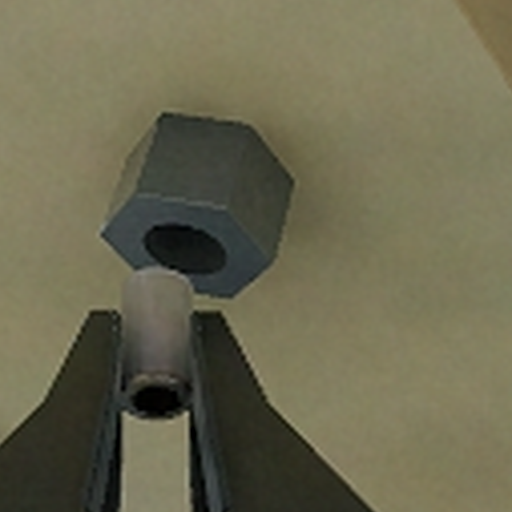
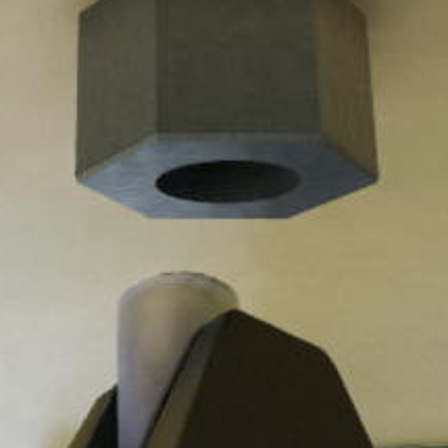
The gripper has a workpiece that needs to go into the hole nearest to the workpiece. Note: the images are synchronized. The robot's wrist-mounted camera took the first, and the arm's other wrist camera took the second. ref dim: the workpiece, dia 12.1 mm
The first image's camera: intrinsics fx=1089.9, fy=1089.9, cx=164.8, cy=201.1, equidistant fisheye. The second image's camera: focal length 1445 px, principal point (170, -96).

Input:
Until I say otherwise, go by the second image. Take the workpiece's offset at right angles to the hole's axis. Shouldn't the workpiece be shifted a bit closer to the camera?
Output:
No
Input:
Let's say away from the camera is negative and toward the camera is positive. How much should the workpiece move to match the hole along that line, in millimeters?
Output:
-2.0 mm
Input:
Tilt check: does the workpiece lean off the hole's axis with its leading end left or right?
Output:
left
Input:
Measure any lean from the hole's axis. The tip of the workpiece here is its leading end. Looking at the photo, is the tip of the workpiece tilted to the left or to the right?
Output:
To the left.
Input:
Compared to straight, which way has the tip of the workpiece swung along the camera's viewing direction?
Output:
Away from the camera
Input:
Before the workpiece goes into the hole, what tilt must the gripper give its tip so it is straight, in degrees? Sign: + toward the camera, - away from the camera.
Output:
+17°
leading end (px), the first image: (156, 289)
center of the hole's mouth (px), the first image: (185, 250)
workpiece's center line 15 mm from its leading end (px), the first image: (156, 361)
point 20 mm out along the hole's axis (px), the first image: (155, 346)
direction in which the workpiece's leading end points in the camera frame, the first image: [0.00, -0.69, 0.72]
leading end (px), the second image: (177, 300)
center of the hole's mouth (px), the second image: (227, 182)
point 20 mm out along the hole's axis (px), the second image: (233, 381)
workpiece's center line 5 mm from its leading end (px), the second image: (179, 347)
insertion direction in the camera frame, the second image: [-0.01, -0.88, 0.47]
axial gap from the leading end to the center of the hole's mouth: 12.5 mm
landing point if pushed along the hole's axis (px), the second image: (176, 177)
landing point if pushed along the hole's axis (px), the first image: (175, 229)
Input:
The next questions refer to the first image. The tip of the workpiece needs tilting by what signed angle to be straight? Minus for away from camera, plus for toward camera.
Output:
+12°
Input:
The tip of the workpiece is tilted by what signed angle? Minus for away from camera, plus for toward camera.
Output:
-12°
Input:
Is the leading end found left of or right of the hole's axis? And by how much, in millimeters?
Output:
2.6 mm left
